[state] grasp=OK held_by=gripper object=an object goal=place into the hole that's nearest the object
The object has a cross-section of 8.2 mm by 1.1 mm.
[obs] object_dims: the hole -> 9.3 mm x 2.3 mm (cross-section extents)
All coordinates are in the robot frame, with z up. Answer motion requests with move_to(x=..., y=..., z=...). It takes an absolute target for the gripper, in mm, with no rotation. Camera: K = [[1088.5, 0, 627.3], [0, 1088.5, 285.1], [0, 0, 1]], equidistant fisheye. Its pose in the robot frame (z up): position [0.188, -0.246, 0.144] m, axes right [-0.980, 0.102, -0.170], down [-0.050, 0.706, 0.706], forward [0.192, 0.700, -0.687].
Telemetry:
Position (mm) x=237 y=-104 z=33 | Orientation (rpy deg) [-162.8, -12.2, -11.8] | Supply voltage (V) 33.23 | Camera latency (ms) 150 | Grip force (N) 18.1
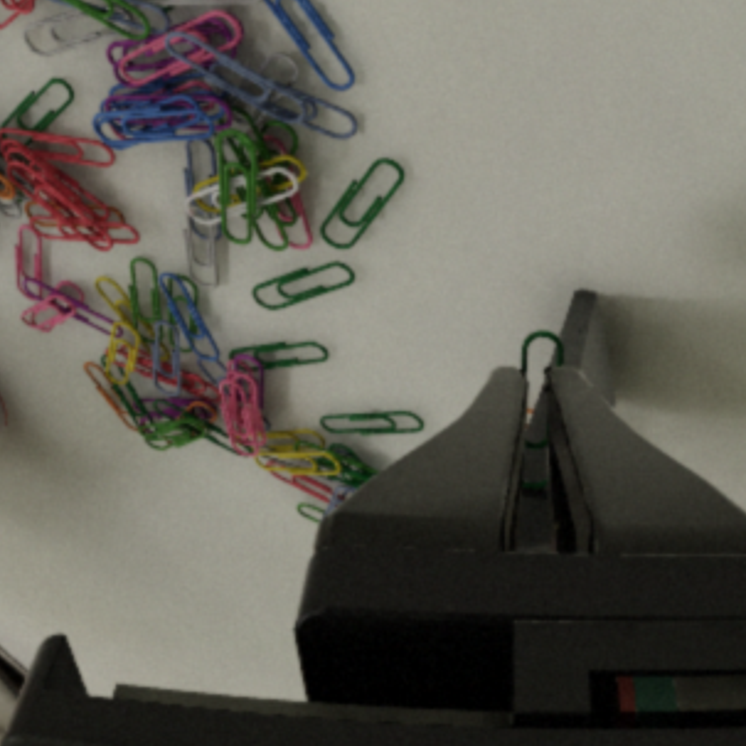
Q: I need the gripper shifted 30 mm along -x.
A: move_to(x=207, y=-104, z=33)

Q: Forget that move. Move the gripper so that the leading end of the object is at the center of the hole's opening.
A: move_to(x=238, y=-104, z=34)
